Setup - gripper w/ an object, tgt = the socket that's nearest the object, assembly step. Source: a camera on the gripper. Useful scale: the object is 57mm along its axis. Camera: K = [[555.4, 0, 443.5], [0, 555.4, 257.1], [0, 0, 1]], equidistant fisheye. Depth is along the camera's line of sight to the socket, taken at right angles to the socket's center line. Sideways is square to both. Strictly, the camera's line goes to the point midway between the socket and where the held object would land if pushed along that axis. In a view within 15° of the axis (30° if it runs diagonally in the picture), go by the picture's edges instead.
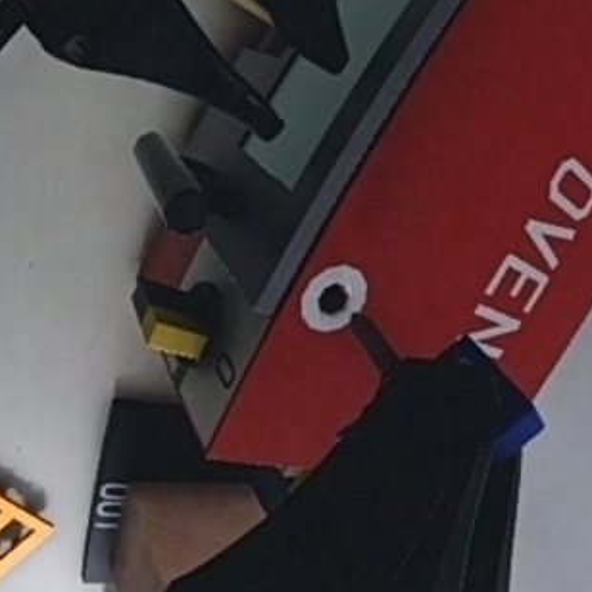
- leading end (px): (354, 314)
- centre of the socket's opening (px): (334, 299)
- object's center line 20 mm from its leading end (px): (386, 361)
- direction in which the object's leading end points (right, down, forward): [-0.50, -0.47, 0.73]
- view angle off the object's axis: 41.9°
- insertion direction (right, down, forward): [-0.60, -0.41, 0.69]
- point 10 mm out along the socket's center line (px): (352, 317)
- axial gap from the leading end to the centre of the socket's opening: 10 mm
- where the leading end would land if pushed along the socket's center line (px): (336, 296)

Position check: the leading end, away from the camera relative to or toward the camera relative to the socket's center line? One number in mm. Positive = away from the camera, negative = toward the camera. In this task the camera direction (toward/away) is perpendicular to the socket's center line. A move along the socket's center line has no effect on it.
0

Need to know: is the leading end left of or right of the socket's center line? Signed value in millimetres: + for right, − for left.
1

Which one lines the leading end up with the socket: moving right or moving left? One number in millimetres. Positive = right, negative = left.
-1
